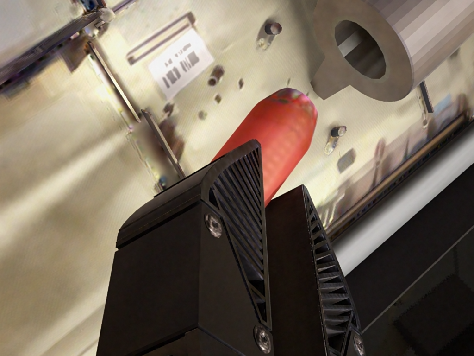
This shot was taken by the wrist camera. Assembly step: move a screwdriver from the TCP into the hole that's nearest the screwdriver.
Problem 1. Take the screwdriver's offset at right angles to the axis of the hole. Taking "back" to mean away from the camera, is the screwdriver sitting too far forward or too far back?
too far forward
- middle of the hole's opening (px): [359, 50]
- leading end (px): [302, 99]
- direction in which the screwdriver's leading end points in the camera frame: [0.60, -0.78, 0.17]
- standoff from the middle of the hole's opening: 30.6 mm
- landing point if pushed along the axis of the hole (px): [363, 46]
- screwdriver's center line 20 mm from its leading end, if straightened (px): [260, 136]
